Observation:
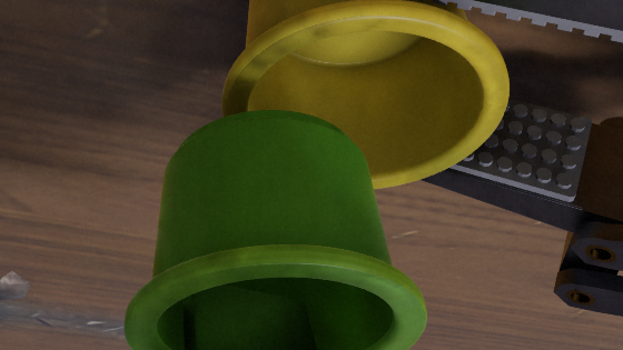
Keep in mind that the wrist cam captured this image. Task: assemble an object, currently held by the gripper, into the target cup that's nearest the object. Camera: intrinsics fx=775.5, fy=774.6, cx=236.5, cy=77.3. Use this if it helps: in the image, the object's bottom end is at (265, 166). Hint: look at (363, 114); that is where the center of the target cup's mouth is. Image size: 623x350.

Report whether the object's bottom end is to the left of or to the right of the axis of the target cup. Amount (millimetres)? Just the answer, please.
Left, 19.8 mm
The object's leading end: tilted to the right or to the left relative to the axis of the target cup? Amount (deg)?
Left, 2°
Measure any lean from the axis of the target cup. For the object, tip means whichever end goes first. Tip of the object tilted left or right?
Left
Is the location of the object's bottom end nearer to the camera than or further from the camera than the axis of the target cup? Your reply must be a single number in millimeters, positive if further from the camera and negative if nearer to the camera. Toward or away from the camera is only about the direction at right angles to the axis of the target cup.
6.4
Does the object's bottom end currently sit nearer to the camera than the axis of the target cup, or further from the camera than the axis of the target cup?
Further
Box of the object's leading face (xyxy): [172, 109, 357, 215]
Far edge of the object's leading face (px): (272, 215)
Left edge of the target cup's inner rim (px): (246, 123)
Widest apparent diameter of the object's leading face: 185 px
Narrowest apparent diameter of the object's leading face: 106 px
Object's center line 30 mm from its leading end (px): (274, 311)
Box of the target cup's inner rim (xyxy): [246, 33, 482, 179]
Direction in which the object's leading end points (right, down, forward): [-0.03, -0.75, 0.66]
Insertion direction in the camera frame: [0.00, -0.75, 0.66]
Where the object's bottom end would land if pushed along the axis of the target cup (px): (264, 141)
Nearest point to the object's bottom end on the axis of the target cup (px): (366, 140)
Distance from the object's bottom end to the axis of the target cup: 20.8 mm
